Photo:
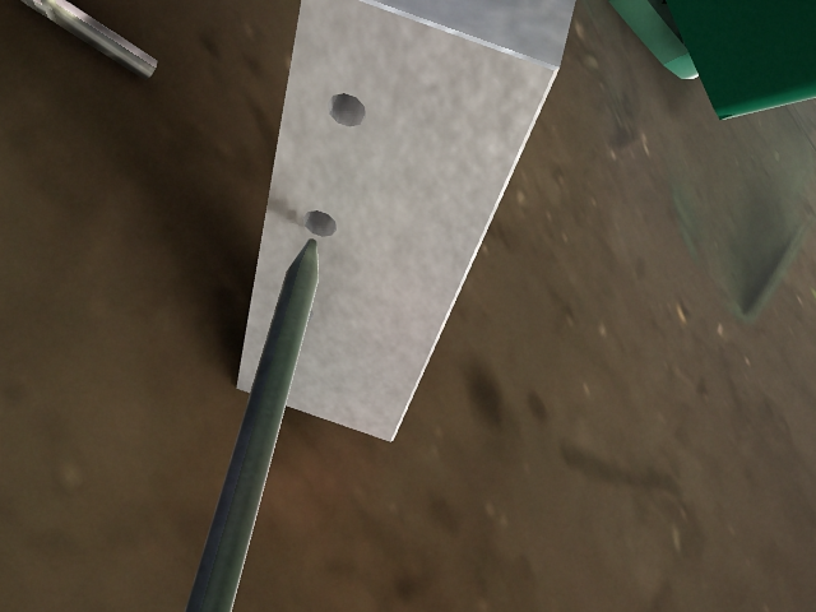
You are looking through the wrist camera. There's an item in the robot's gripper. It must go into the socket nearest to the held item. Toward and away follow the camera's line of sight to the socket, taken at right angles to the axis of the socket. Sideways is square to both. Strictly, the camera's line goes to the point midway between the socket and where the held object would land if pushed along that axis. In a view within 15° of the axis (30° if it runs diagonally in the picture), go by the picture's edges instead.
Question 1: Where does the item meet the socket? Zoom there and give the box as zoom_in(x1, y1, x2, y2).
zoom_in(200, 190, 380, 370)
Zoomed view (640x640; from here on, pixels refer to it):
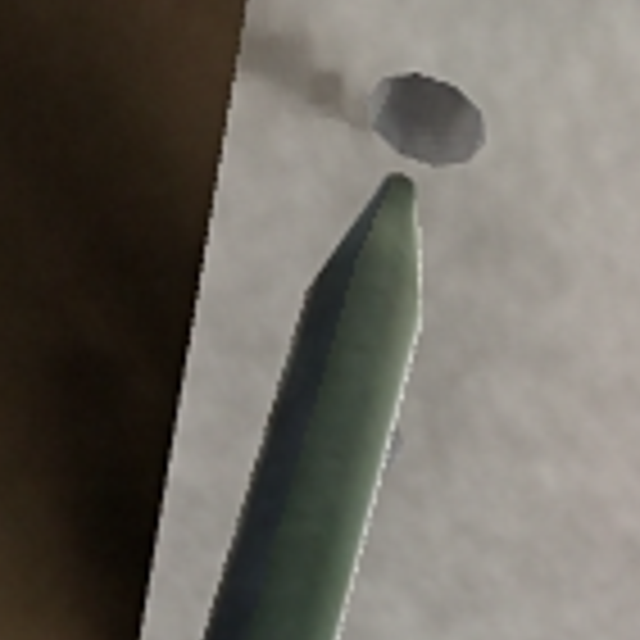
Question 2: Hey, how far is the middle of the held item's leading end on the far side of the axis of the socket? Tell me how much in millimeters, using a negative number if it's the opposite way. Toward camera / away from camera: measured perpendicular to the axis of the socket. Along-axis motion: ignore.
2.5
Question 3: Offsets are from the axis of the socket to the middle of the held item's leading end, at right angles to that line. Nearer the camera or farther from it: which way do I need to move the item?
Nearer the camera.
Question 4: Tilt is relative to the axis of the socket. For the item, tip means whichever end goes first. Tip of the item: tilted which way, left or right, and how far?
6° to the left
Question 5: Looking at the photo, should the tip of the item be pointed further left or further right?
It should be pointed further right.
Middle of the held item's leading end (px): [398, 186]
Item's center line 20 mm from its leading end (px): [320, 460]
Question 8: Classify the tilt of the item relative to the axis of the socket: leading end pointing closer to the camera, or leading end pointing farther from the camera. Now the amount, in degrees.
Farther, 5°
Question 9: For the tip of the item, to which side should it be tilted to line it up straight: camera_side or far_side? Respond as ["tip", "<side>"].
["tip", "camera_side"]
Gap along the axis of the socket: 2.9 mm
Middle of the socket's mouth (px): [426, 120]
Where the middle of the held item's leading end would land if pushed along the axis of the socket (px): [414, 149]
